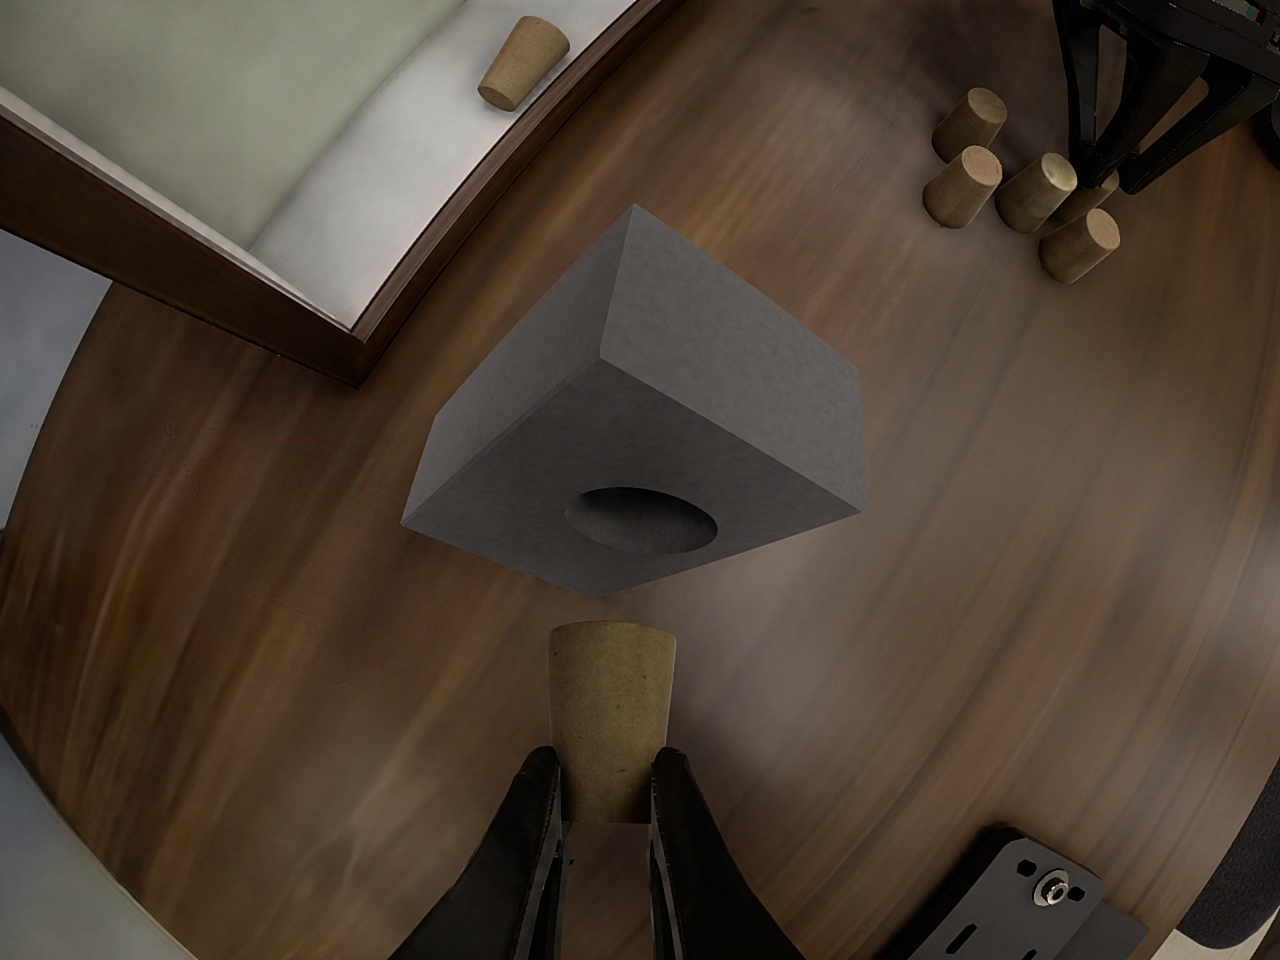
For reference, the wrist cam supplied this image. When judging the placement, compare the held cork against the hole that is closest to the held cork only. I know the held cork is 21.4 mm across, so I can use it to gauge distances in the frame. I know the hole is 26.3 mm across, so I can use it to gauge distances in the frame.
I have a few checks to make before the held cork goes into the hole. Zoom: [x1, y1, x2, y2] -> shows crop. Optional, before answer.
[320, 360, 920, 960]
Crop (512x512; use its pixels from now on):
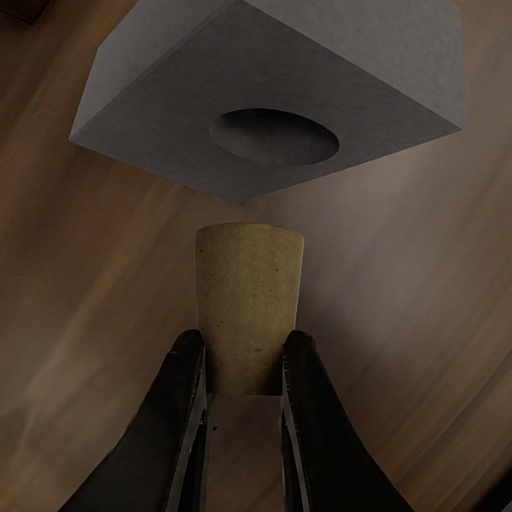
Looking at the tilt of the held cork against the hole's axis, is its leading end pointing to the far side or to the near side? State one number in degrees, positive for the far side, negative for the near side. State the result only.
+2.0
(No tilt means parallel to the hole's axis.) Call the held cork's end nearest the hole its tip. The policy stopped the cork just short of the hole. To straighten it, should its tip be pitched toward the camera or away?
Its tip should be pitched toward the camera.
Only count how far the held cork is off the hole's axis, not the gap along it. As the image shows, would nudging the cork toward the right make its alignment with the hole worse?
No
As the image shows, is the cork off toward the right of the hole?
No
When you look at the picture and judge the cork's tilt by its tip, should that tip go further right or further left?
The tip should go further right.
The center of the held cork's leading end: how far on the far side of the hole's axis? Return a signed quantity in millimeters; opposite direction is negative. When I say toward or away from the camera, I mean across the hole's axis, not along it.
+4
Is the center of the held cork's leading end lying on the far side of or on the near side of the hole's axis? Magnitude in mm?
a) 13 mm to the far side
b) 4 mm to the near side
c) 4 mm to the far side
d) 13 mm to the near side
c
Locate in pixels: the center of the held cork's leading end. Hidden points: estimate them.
(248, 237)
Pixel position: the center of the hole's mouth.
(273, 140)
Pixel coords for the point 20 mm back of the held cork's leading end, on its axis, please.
(245, 339)
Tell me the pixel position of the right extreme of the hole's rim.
(338, 149)
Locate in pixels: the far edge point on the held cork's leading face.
(247, 251)
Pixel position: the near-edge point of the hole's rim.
(278, 110)
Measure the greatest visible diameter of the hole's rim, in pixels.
131
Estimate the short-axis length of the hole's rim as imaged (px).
55
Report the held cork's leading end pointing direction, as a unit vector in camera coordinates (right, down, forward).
[0.02, -0.87, 0.50]
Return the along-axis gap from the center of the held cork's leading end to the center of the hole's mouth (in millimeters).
19
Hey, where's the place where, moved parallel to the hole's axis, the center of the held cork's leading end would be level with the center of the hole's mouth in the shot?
(262, 147)
